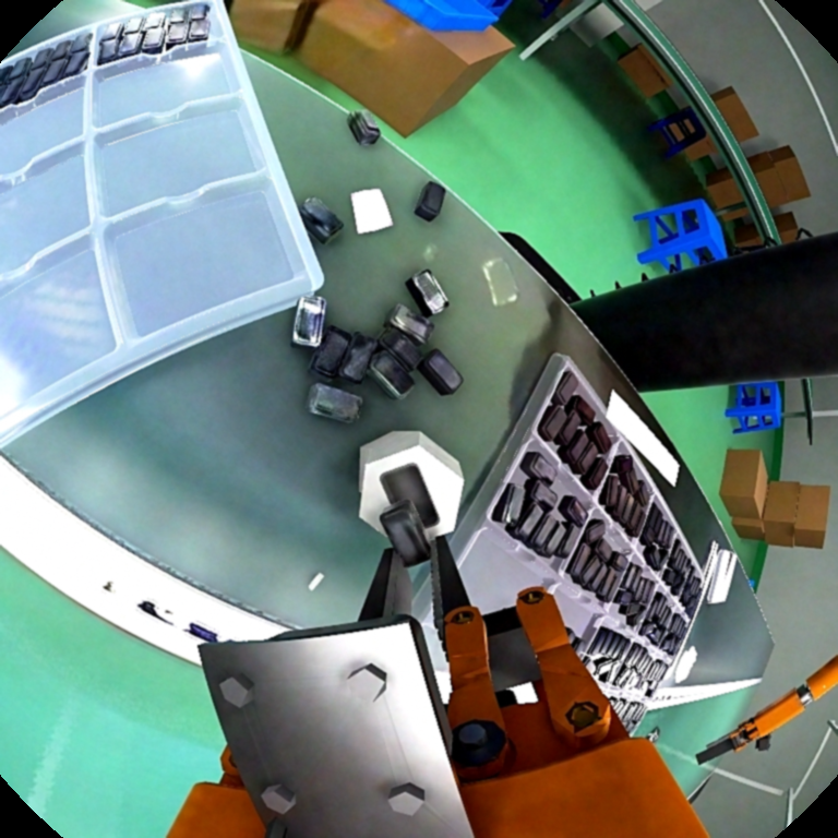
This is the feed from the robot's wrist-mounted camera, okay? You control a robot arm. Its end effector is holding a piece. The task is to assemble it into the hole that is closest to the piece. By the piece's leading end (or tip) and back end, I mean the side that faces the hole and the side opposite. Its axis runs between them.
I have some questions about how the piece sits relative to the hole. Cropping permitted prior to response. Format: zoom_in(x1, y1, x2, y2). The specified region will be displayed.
zoom_in(310, 400, 530, 620)
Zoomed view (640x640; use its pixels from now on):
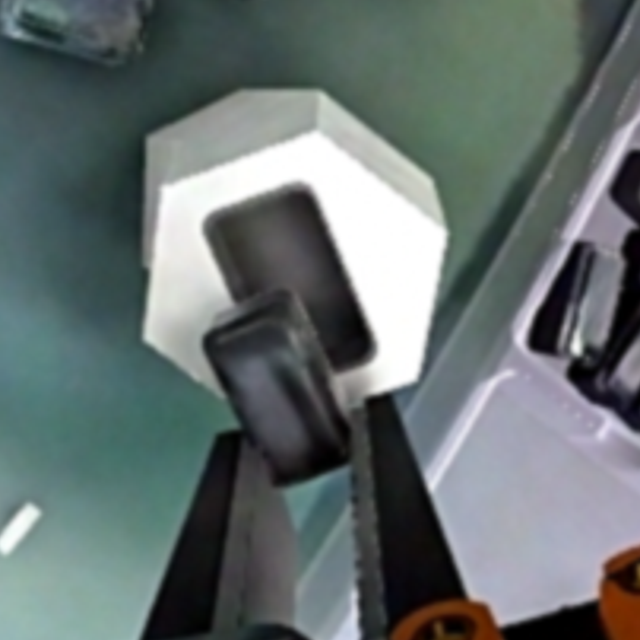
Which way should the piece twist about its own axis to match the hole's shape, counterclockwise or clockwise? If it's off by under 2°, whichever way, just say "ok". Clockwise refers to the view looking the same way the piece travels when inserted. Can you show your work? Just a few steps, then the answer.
Across its leading end, its midline runs from (242, 393) to (327, 358)
Matched to the hole, that would run from (241, 391) to (328, 360)
So it's rolled about 3° counterclockwise
Answer: clockwise
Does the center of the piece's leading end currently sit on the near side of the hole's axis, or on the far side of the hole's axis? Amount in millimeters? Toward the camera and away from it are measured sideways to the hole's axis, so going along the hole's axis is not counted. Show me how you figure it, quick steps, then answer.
Leading end at (284, 376), hole at (291, 290)
Gap along the axis ≈ 2.9 mm
Pushed straight in, it lands at (285, 368)
Its miss has a component of 78.3 px to the far side
Scale that way ≈ 5.83 px/mm
Offset = 78.3 / 5.83 = 13.4 mm
Answer: 13.4 mm to the far side
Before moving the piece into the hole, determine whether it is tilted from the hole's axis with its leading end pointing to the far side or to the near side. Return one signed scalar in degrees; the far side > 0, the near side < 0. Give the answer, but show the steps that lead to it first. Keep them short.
If it were straight, the piece would be seen about 27° from end-on
It's seen about 18° from end-on
Its back end leans 27 - 18 = 9° to the near side, so its leading end points to the far side
Answer: +9
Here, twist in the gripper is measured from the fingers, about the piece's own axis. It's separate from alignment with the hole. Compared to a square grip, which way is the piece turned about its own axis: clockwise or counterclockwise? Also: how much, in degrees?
9° counterclockwise
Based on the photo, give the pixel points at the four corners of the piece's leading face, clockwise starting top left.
(204, 317), (290, 280), (362, 432), (278, 467)
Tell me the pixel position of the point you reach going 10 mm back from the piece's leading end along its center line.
(280, 397)
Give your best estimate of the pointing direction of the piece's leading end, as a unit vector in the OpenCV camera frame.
[0.02, -0.02, 1.00]
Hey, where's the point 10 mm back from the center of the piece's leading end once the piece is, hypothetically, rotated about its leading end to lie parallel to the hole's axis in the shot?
(281, 406)
